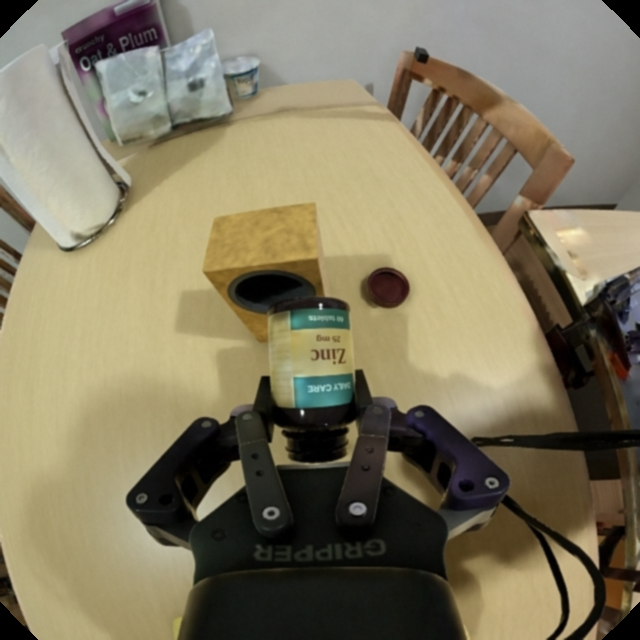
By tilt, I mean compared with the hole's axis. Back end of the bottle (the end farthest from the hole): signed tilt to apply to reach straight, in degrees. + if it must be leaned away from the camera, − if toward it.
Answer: -15°
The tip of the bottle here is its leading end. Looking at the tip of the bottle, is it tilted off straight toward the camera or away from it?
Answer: Toward
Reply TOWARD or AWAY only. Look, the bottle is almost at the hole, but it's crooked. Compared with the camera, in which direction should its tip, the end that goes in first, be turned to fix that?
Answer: AWAY
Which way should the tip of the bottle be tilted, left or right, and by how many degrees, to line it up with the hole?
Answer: Right, 3 degrees
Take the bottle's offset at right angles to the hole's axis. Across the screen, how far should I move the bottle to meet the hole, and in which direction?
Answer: 22.4 mm to the left
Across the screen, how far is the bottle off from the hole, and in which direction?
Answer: 22.4 mm to the right
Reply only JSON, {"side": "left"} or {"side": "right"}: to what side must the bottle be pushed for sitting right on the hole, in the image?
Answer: {"side": "left"}
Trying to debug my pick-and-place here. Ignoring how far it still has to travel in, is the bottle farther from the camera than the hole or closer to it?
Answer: Closer
